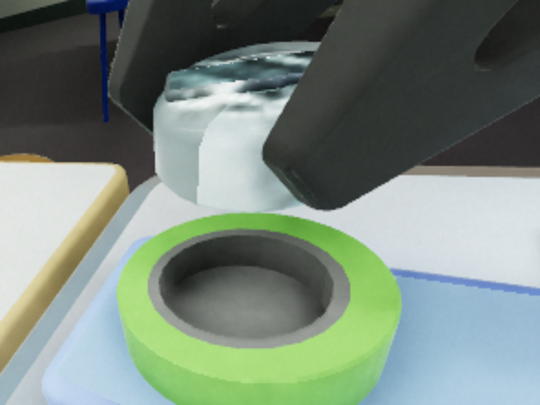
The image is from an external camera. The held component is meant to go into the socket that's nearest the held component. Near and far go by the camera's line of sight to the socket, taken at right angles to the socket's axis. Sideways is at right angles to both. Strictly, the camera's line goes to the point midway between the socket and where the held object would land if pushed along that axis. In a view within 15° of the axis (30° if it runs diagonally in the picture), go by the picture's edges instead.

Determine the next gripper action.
Swing the held component's upper end 4 degrees to the left and 3 degrees away from the viewer, pivoting on its bottom. Move the held component 1.0 mm to the left and 1.3 mm toward the viewer. Then push it straight in.
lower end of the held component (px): (249, 159)
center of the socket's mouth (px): (238, 281)
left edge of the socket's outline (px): (158, 279)
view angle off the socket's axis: 46 degrees
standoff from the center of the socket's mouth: 21.6 mm
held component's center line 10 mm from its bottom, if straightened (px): (250, 86)
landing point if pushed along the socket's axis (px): (246, 276)
